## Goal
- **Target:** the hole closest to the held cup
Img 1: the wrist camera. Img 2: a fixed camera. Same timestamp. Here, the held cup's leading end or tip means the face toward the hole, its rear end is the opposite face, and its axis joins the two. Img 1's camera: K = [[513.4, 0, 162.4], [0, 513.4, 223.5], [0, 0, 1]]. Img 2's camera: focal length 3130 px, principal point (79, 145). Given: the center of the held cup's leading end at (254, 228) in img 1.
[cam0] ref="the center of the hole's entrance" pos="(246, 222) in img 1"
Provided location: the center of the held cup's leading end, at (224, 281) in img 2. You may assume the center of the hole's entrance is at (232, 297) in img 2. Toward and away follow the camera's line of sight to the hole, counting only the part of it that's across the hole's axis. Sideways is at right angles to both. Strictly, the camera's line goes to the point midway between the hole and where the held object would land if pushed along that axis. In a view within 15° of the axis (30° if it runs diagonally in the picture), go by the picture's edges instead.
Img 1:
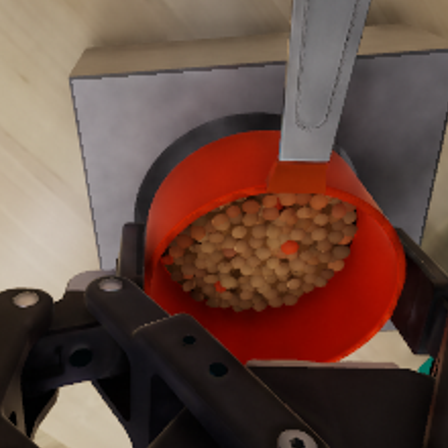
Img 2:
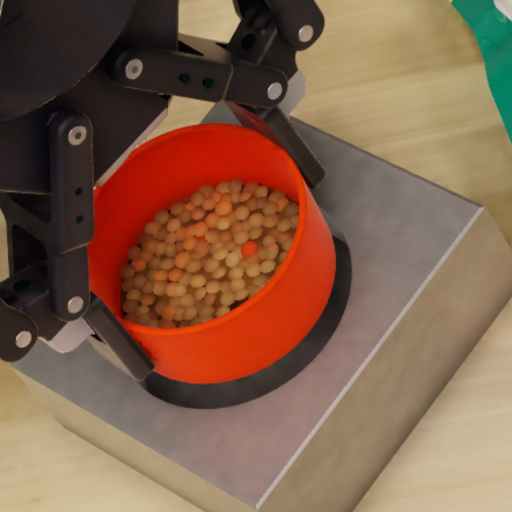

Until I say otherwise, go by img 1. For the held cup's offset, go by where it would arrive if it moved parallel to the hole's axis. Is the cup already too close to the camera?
Yes

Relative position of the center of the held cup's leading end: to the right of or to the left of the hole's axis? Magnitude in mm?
Right, 1.8 mm

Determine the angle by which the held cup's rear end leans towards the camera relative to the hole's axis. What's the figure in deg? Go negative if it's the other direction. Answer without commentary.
-4
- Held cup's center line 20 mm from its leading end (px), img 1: (264, 265)
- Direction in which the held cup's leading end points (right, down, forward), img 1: [-0.01, -0.57, 0.82]
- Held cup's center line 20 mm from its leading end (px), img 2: (203, 248)
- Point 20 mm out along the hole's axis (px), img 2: (206, 263)
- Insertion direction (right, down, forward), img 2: [0.42, 0.55, 0.72]
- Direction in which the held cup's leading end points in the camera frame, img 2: [0.36, 0.53, 0.76]
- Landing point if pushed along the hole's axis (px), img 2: (232, 291)
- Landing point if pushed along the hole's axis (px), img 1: (251, 218)
